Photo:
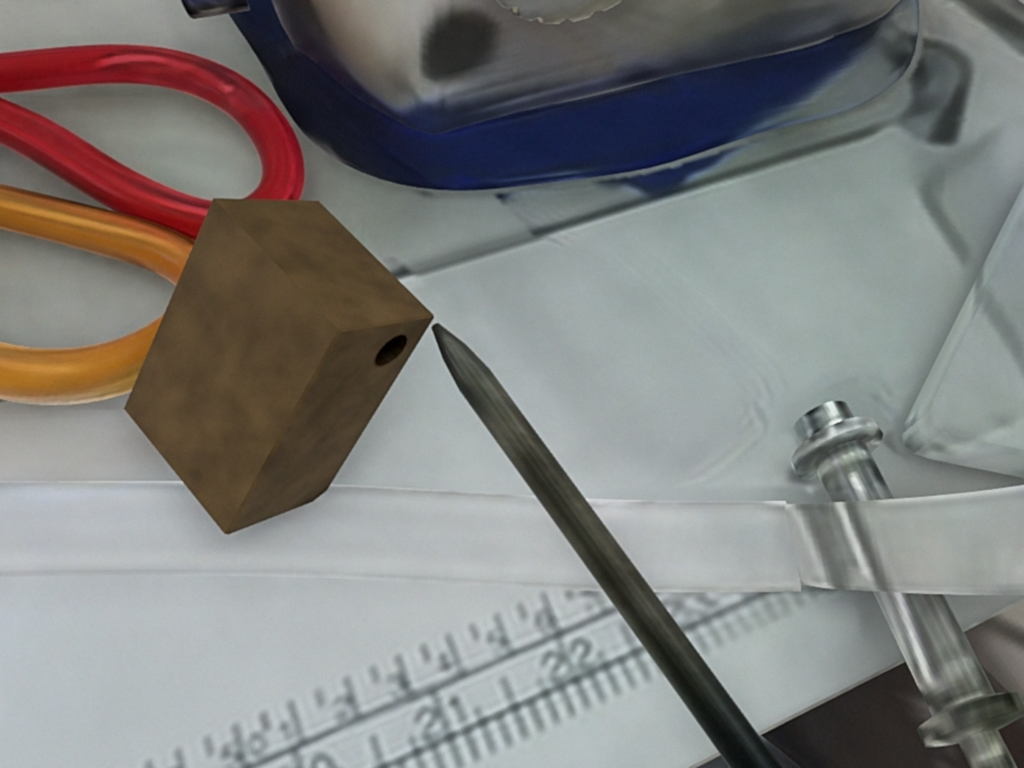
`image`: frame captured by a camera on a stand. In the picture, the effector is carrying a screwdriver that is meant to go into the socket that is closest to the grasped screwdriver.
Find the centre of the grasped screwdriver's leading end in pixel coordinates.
(434, 324)
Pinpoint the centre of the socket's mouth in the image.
(391, 350)
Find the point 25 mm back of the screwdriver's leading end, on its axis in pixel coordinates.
(516, 440)
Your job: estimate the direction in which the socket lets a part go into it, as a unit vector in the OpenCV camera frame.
[-0.68, -0.67, 0.29]
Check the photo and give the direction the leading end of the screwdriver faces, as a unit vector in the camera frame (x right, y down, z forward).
[-0.57, -0.79, 0.23]
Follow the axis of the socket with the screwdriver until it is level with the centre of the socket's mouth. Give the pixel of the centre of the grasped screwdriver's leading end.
(426, 317)
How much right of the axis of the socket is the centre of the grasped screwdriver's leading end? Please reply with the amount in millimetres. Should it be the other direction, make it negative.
8.5
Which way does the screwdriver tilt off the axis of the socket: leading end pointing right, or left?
Right
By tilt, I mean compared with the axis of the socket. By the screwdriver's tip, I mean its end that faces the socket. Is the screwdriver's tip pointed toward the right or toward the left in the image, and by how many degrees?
Toward the right, 9°
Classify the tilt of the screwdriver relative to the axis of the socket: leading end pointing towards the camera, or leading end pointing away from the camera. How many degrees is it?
4° towards
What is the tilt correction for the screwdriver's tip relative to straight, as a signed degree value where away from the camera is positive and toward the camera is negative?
+4°
